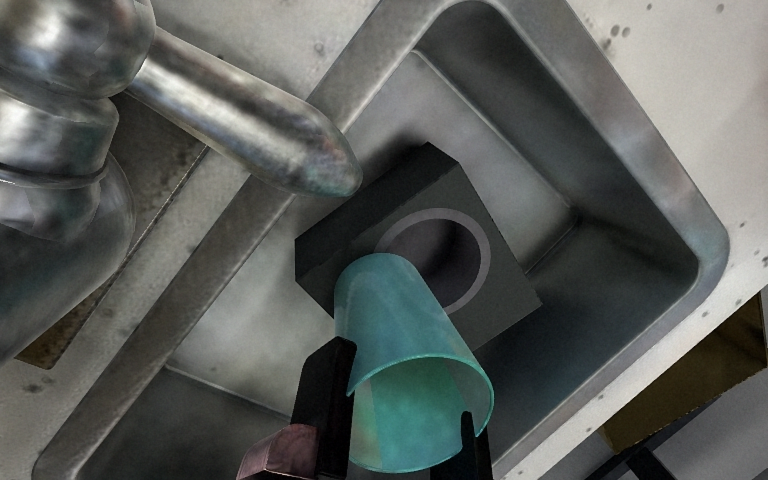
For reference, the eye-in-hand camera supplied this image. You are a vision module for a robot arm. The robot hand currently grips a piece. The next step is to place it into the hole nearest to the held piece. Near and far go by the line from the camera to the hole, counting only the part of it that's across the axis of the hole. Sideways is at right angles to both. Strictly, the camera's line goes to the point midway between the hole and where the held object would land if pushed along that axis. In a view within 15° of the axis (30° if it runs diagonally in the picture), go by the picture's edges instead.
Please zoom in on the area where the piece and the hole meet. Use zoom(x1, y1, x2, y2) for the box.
zoom(220, 110, 550, 440)
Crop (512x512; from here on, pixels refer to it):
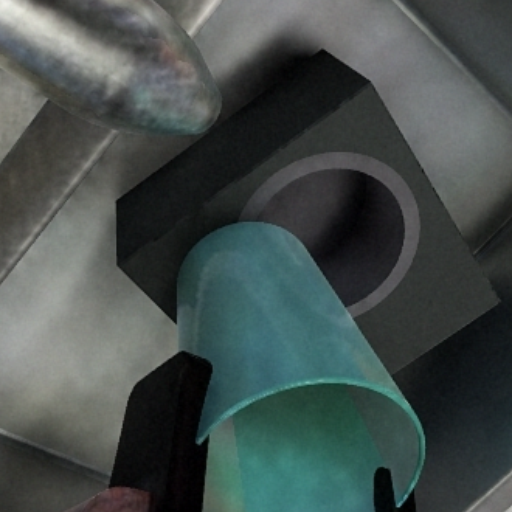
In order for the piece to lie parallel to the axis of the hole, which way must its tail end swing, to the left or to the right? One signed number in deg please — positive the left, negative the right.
-1
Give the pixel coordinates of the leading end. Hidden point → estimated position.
x=245, y=280
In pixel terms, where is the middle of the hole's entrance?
x=328, y=244
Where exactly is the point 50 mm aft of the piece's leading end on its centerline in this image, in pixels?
x=288, y=414
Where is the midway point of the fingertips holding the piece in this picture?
x=282, y=397
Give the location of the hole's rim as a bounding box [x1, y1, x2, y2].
[248, 169, 404, 313]
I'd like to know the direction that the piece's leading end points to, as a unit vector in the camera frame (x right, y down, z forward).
[-0.19, -0.44, 0.88]
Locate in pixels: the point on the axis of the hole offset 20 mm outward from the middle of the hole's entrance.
x=352, y=283
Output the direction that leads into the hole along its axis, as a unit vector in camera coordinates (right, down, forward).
[-0.21, -0.42, 0.88]
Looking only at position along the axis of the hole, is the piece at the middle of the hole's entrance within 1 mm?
yes
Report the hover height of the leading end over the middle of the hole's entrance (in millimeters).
1 mm
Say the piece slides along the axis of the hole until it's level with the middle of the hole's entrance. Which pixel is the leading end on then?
x=245, y=279
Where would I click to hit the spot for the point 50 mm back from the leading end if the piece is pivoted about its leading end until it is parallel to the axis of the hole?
x=291, y=410
